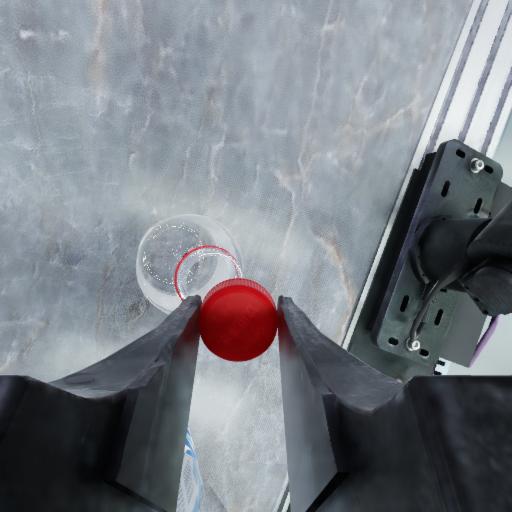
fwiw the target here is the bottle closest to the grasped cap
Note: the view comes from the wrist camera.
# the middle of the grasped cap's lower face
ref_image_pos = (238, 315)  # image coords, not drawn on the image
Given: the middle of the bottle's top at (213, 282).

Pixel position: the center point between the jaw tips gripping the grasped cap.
(238, 294)
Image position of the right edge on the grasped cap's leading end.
(276, 316)
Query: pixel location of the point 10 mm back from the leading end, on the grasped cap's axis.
(238, 324)
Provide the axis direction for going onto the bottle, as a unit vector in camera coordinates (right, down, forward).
[-0.28, -0.07, 0.96]
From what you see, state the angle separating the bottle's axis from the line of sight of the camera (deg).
13
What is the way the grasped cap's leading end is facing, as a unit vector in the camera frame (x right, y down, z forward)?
[-0.04, -0.15, 0.99]
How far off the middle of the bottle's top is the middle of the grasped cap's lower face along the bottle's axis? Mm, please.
Can't tell exactly when looking along the axis: roughly 9 to 26 mm. A side view would help.
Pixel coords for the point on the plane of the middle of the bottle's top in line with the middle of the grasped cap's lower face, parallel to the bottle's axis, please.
(231, 309)
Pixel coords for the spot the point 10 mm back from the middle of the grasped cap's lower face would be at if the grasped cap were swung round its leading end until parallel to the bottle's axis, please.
(245, 321)
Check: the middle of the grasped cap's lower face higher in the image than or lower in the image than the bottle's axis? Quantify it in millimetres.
11.2 mm lower
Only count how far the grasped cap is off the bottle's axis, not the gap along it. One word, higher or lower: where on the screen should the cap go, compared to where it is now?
higher
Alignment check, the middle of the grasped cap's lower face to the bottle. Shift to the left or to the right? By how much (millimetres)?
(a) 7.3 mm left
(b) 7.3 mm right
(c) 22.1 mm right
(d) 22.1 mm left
a
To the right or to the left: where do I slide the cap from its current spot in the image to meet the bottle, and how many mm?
To the left, 7.3 mm
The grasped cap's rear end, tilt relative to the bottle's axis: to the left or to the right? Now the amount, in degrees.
14° left
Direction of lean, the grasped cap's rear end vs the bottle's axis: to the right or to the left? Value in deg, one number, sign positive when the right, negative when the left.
-14
